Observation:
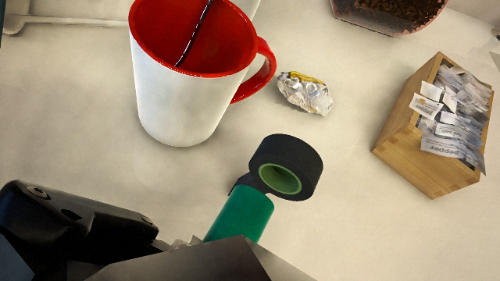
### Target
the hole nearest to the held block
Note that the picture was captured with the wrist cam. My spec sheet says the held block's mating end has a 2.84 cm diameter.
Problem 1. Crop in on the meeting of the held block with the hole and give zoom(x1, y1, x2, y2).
zoom(210, 100, 350, 240)
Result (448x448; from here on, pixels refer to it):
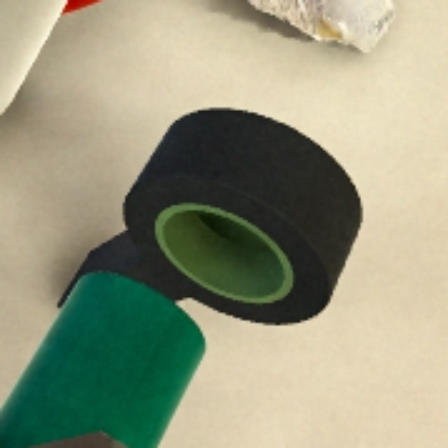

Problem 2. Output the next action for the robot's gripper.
Tilt the held block's back end 3° closer to the camera, pivoting on its leading end. Shift the held block 8.7 mm right and 11.9 mm farther from the camera. Then slide it straight in.

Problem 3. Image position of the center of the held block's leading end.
[142, 314]

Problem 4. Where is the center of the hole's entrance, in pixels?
[222, 255]

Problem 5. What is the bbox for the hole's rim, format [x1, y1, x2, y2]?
[163, 210, 284, 297]

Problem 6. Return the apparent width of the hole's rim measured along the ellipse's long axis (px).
132 px

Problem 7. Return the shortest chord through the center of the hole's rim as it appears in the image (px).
68 px

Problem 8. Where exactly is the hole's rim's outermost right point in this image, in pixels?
[281, 287]

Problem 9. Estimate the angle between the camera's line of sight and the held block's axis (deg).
68°

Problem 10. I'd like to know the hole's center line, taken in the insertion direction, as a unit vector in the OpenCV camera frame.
[0.45, -0.69, 0.57]

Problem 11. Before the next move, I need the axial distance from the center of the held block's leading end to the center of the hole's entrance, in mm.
27.9 mm

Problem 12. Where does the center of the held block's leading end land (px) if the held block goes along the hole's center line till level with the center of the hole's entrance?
[200, 210]

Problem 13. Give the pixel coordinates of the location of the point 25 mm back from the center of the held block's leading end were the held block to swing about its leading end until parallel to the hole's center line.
[81, 424]
